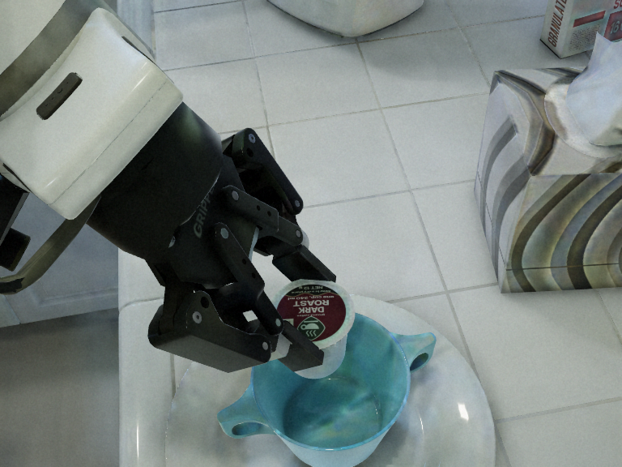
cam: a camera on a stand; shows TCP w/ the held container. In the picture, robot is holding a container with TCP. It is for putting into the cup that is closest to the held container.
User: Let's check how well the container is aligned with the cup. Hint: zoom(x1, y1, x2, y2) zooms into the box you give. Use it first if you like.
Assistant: zoom(200, 167, 500, 467)
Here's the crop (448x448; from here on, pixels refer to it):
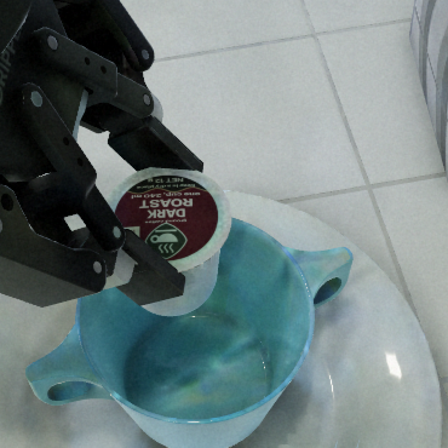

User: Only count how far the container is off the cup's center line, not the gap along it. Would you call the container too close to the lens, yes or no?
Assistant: No
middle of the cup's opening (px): (194, 310)
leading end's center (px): (172, 280)
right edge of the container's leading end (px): (214, 277)
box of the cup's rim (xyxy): [79, 215, 309, 418]
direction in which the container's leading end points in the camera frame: [0.06, 0.66, 0.75]

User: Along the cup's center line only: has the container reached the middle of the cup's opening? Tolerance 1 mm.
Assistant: yes
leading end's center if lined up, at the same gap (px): (194, 309)
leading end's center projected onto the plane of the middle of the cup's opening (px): (172, 281)
